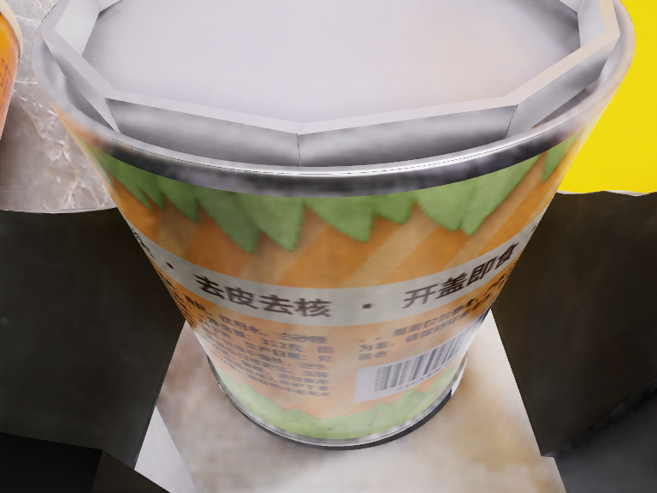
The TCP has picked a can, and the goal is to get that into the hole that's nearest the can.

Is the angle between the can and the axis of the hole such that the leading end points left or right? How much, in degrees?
right, 1°

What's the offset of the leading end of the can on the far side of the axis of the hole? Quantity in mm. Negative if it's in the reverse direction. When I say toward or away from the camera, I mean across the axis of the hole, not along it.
-1

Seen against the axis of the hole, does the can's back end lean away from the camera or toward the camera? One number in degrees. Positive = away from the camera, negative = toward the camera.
-8

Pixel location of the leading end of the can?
[335, 305]

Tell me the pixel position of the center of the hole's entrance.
[337, 317]

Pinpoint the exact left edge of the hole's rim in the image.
[211, 316]

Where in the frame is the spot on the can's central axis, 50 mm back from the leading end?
[332, 175]

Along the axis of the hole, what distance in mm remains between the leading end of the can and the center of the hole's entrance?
7 mm

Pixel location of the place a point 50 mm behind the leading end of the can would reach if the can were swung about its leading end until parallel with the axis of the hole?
[336, 155]

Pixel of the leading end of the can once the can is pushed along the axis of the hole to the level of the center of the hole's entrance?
[335, 318]

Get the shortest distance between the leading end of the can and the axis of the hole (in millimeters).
1 mm
